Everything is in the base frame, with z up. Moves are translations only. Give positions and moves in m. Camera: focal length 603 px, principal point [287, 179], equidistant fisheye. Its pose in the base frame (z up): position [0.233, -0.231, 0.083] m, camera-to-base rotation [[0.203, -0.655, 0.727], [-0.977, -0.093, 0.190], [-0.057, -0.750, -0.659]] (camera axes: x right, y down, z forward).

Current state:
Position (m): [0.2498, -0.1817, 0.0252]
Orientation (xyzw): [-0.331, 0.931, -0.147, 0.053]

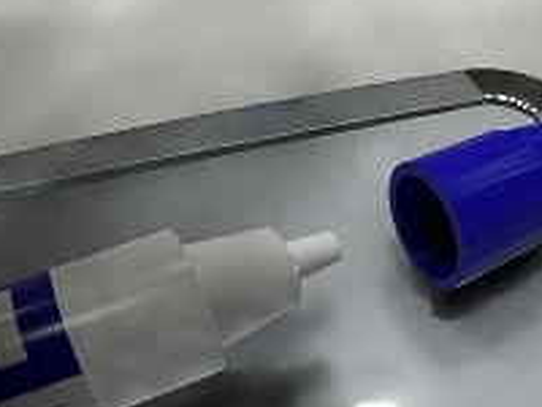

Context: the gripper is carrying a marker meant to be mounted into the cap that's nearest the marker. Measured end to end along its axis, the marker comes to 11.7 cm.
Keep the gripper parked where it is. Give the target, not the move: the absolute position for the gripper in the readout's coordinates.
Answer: [0.2498, -0.1817, 0.0252]
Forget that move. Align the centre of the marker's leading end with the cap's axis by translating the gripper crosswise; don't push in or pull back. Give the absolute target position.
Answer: [0.2494, -0.1820, 0.0221]
